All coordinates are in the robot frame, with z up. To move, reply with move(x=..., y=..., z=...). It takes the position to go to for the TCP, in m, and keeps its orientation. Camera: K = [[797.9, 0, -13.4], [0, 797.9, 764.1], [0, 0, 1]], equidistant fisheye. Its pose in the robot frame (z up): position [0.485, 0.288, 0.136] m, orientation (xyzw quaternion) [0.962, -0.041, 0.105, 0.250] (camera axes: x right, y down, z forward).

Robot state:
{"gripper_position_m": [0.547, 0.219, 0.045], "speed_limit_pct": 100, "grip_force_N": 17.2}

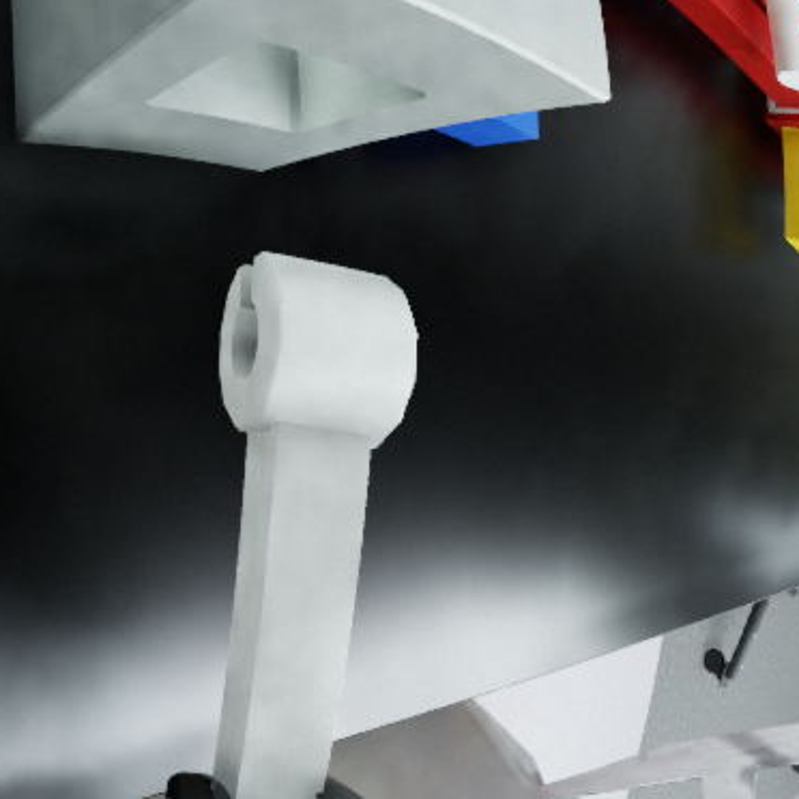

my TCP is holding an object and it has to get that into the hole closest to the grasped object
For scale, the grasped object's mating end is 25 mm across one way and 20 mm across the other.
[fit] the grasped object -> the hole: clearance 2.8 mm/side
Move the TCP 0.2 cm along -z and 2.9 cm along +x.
move(x=0.576, y=0.219, z=0.043)
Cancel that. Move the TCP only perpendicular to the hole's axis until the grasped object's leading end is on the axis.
move(x=0.540, y=0.219, z=0.049)
